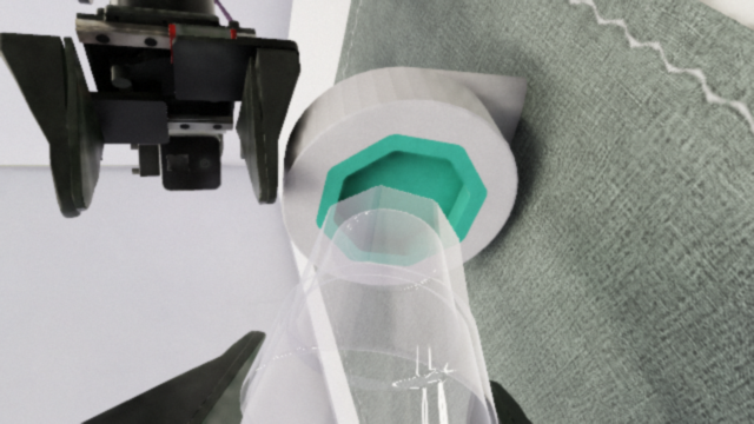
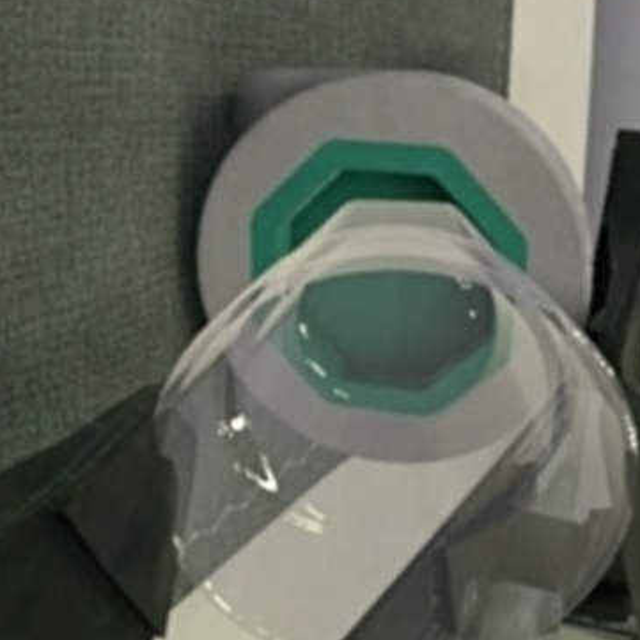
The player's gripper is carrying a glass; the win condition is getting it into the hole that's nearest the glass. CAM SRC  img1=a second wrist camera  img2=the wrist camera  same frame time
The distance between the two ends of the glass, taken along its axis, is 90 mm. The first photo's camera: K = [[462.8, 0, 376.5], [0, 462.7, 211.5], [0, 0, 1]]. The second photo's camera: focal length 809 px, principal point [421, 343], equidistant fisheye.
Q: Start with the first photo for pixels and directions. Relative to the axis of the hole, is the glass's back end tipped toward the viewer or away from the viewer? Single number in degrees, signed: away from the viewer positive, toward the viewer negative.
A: -5
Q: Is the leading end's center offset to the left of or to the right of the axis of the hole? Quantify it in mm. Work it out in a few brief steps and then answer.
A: Leading end at [388, 242], hole at [401, 208]
Gap along the axis ≈ 27.0 mm
Pushed straight in, it lands at [381, 206]
Its miss has a component of 19.8 px to the left
Scale that way ≈ 1.92 px/mm
Offset = 19.8 / 1.92 = 10.3 mm
Answer: Left, 10.3 mm
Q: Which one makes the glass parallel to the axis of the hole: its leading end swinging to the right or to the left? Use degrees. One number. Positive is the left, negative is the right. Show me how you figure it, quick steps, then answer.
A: Leading end at [388, 242]
50 mm back along its center line: [378, 327]
If it were straight, that would be at [405, 331]
The difference has a component of 25.9 px to the left
At about 2.55 px/mm, that's 25.9 / 2.55 = 10.2 mm
Its back end leans asin(10.2 / 50) = 12° that way, so its leading end points to the right
Answer: 12
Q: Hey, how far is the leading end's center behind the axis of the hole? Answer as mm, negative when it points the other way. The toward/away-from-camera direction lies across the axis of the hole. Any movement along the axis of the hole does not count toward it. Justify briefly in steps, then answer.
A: The first photo: leading end at [388, 242], hole at [401, 208]
The second photo: leading end at [397, 315], hole at [382, 283]
Let g be the gap along the axis, d the offset away from the first photo's camera, and s the offset to the right in the first photo
s ≈ -10.3 mm
In the first photo it looks 14.3 mm out along the axis: 0.66 g + 0.75 d + 0.02 s = 14.3
In the second photo it looks 8.7 mm across the axis (right is positive): -0.89 d - 0.46 s = 8.7
Solving: g = 27.0 mm, d = -4.5 mm
Answer: -4.5
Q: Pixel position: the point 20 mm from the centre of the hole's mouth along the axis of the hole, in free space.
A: [408, 234]
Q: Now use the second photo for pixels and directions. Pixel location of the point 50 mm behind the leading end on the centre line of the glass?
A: [395, 397]
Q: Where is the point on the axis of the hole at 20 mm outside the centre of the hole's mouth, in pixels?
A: [363, 304]
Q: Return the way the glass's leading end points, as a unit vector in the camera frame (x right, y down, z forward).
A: [-0.02, -0.37, 0.93]
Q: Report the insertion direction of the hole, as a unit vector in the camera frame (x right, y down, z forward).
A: [0.20, -0.36, 0.91]
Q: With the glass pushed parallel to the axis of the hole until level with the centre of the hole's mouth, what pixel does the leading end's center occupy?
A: [418, 285]
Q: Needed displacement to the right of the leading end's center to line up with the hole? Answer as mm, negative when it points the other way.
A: -11.2
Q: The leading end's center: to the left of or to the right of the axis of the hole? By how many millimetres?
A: Right, 11.2 mm
